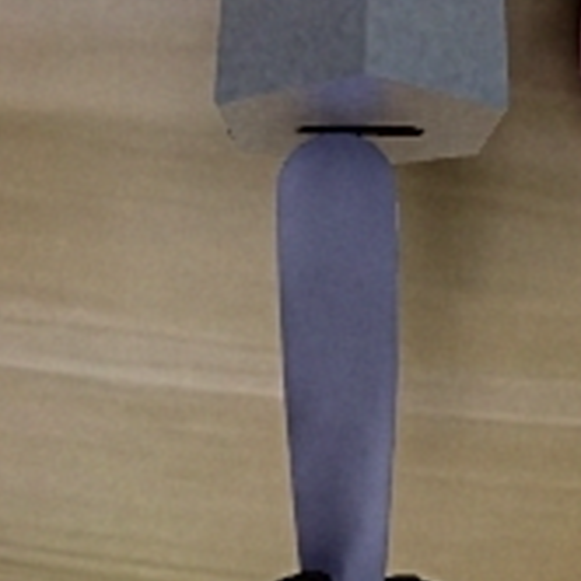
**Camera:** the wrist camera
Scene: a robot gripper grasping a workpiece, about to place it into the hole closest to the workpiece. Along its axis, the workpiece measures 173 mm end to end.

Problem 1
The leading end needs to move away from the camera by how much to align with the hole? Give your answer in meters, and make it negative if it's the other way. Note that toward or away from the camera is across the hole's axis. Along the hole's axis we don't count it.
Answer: 0.0034

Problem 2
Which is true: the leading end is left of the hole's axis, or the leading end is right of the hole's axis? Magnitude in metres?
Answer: left, 0.0034 m
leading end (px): x=339, y=134
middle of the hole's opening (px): x=359, y=130
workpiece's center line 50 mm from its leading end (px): x=334, y=439
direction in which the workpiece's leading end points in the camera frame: [0.00, -0.99, 0.10]
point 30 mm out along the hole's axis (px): x=358, y=304
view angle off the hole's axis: 72 deg
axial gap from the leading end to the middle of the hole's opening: 0.0018 m
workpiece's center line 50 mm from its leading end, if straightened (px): x=337, y=437
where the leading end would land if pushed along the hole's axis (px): x=339, y=123
